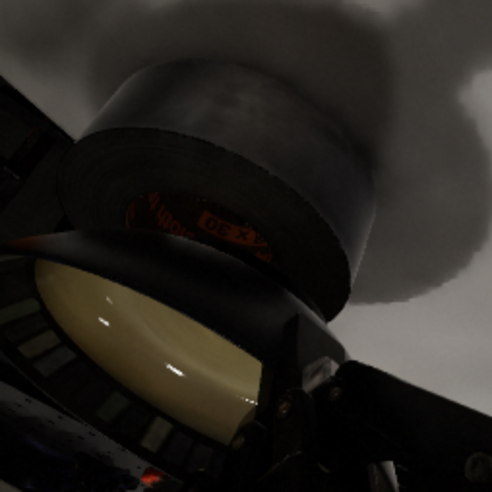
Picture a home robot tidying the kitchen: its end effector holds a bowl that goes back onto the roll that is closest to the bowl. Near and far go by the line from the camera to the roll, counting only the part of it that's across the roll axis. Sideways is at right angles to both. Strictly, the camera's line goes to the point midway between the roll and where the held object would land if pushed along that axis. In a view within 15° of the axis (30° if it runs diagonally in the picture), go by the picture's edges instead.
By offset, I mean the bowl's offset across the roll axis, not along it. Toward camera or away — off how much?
13 mm away from the camera.

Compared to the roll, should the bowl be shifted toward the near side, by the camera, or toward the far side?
Toward the near side, 13 mm.

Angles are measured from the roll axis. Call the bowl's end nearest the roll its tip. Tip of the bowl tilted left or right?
Right

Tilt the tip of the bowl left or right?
Left
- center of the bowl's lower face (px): (239, 306)
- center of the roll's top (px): (200, 249)
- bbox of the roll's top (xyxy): [55, 129, 350, 334]
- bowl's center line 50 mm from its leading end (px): (184, 396)
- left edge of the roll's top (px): (55, 179)
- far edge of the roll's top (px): (176, 311)
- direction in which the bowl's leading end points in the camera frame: [0.40, -0.68, 0.61]
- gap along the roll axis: 12 mm
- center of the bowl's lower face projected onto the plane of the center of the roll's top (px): (248, 286)
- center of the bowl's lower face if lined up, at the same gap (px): (190, 268)
